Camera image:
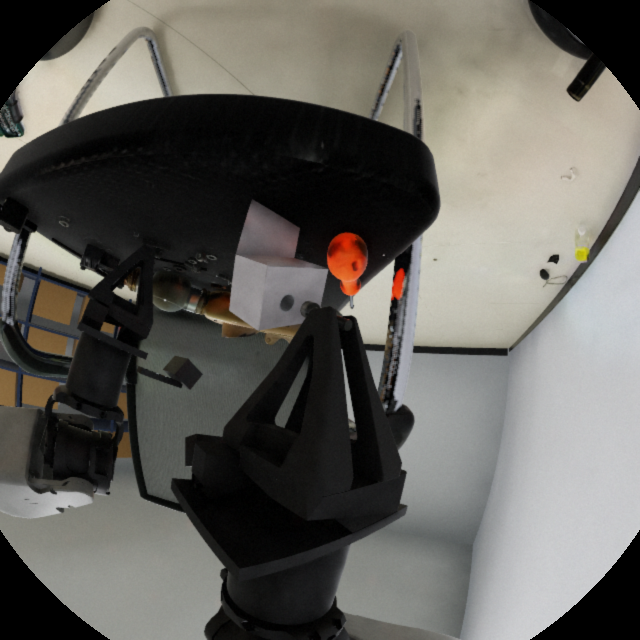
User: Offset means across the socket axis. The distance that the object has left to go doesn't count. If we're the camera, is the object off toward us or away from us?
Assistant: away from us
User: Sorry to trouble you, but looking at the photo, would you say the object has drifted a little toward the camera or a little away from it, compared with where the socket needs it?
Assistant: away
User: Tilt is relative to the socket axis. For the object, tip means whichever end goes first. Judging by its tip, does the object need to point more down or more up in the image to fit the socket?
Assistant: up
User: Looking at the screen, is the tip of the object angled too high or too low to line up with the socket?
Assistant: Too low
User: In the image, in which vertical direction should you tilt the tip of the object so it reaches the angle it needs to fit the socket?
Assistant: Up
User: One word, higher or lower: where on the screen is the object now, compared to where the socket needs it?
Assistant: higher
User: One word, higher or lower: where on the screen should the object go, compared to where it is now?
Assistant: lower
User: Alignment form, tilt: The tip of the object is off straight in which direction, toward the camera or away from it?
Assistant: The tip is off straight by 11° away from the camera.
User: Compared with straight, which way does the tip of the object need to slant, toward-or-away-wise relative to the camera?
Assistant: Toward the camera
